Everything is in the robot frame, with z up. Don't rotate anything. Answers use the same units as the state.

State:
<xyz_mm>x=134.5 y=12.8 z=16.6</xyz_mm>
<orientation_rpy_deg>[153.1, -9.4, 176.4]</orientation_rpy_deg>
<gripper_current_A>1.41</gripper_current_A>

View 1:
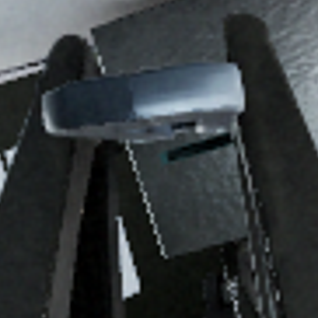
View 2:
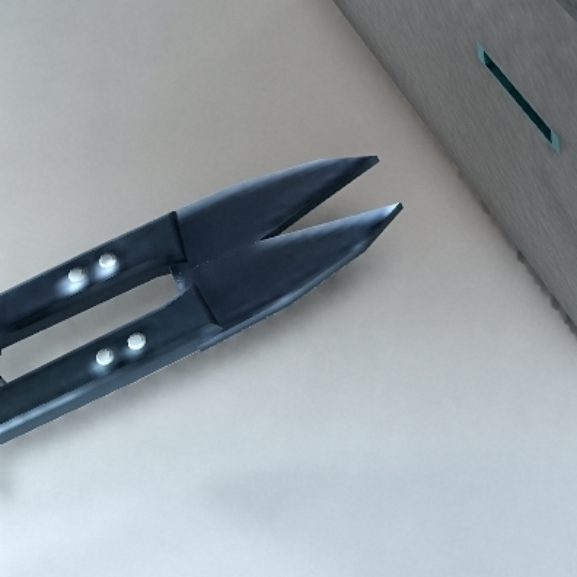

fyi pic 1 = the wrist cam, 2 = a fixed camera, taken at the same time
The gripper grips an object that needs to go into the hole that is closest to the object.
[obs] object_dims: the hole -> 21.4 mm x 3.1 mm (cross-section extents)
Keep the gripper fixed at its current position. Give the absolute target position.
x=134.5 y=12.8 z=16.6
